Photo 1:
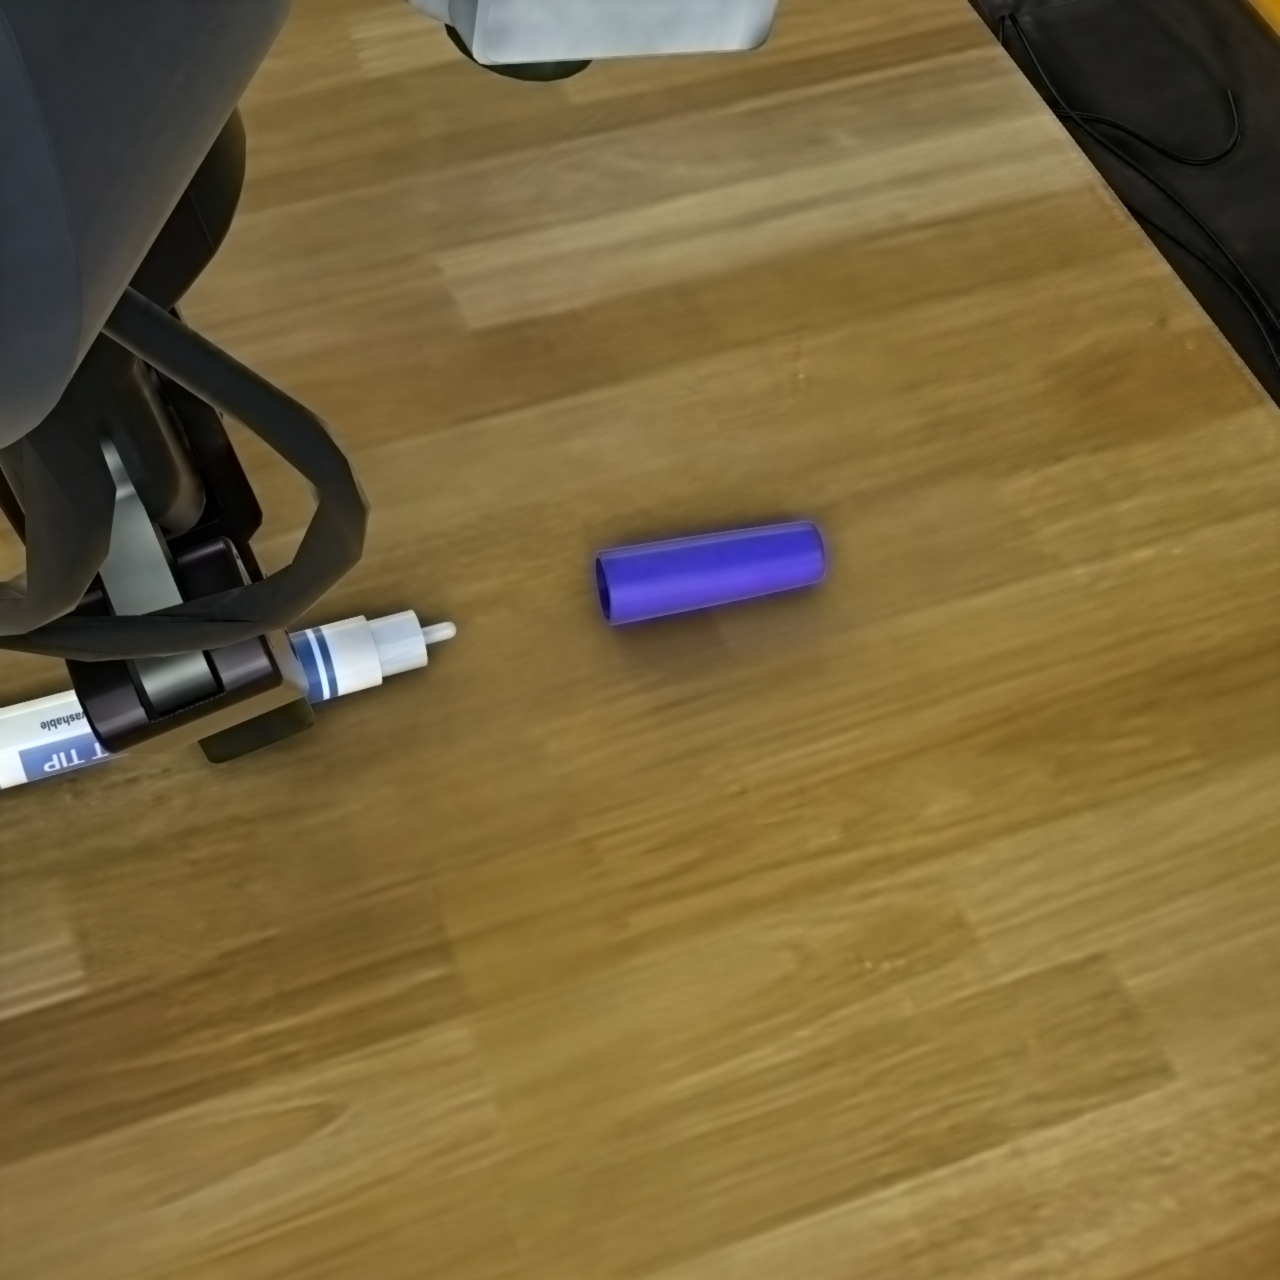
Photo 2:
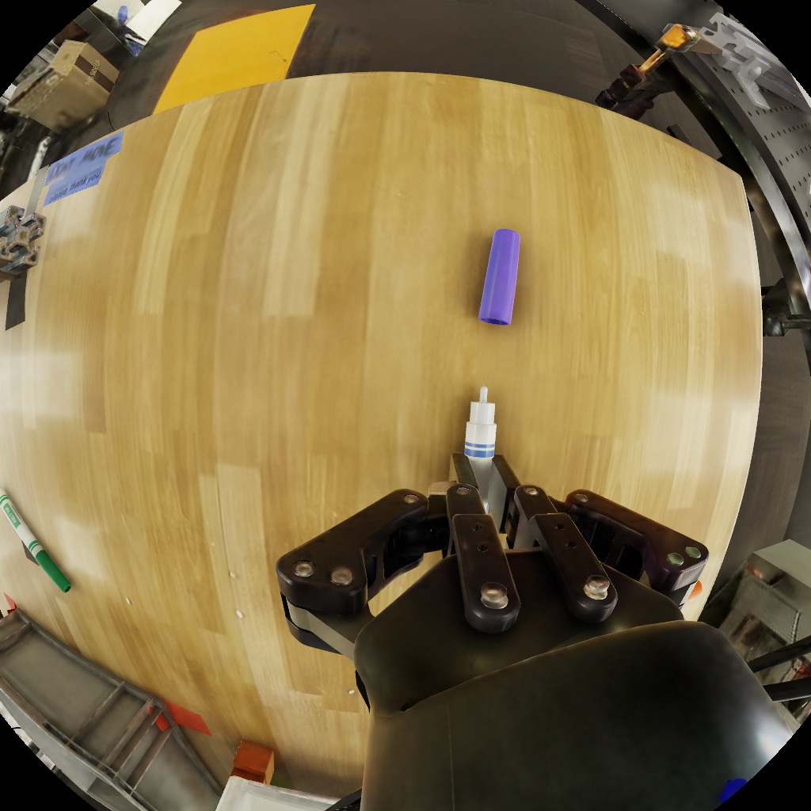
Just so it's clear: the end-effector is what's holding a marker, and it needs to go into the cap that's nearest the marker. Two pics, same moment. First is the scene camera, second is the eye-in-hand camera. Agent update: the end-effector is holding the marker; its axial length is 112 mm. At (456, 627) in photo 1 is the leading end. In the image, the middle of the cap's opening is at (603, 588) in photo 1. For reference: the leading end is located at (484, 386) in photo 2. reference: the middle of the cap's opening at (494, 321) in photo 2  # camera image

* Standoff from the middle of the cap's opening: 30.2 mm

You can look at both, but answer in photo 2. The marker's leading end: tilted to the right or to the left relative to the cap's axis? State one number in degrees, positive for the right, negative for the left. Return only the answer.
-8

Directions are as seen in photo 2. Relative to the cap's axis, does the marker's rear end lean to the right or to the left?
Right
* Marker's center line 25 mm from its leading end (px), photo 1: (333, 660)
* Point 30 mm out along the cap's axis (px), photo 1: (455, 614)
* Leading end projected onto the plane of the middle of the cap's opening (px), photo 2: (495, 322)
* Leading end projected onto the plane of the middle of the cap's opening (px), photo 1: (604, 601)
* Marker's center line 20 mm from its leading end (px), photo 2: (481, 428)

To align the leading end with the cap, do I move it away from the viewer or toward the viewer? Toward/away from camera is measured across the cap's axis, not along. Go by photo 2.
Toward

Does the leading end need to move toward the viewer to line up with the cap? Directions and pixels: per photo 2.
Yes

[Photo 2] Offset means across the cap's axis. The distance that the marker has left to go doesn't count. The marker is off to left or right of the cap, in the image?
Right

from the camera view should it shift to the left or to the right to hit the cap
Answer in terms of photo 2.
to the left

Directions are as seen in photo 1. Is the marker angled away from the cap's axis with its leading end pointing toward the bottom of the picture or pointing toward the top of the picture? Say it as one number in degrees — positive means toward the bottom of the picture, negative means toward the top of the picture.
-5

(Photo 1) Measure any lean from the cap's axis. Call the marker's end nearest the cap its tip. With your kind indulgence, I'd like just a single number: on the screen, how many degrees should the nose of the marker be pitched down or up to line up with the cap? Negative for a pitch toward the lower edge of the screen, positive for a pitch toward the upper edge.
-5°
